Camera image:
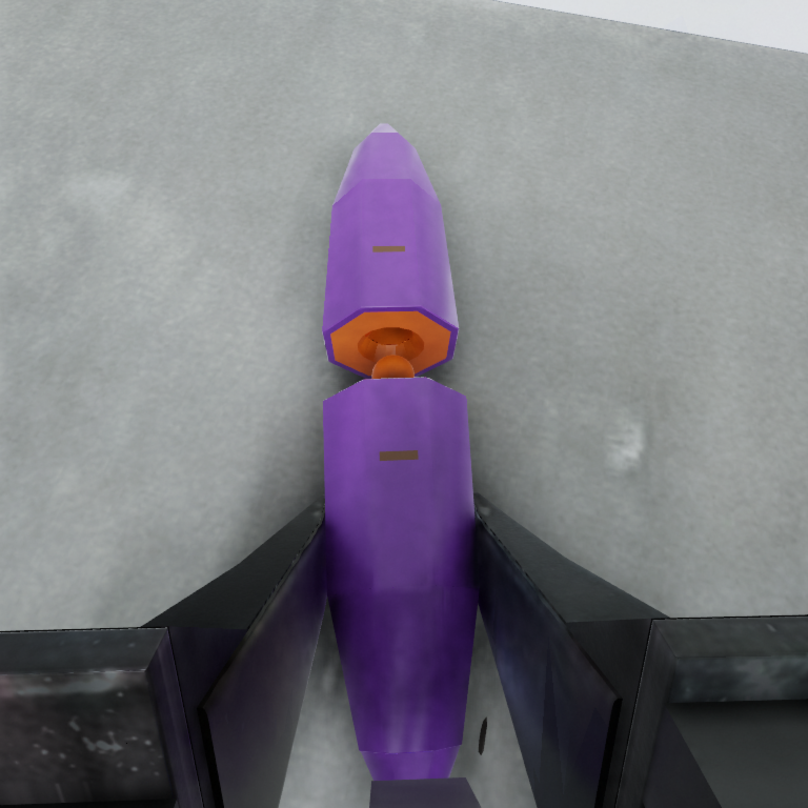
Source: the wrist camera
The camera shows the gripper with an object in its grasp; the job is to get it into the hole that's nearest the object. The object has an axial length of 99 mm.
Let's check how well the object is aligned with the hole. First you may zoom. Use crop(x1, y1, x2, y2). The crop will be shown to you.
crop(260, 310, 500, 550)
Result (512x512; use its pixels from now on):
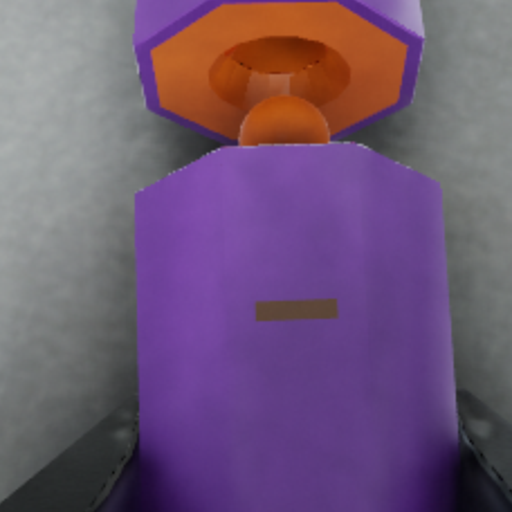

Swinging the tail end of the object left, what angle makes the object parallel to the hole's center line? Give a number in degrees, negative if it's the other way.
1

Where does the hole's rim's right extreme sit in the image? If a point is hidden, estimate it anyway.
[348, 74]

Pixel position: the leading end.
[283, 101]

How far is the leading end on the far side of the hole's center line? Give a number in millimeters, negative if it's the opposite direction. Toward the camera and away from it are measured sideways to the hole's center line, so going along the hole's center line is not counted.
1.9

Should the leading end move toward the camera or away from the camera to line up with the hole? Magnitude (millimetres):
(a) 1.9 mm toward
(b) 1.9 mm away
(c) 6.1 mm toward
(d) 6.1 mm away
a

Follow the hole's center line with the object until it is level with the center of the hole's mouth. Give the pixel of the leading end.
[282, 84]

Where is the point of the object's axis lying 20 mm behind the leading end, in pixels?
[289, 252]

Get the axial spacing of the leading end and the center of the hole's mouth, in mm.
2.5

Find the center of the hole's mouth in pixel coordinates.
[279, 76]
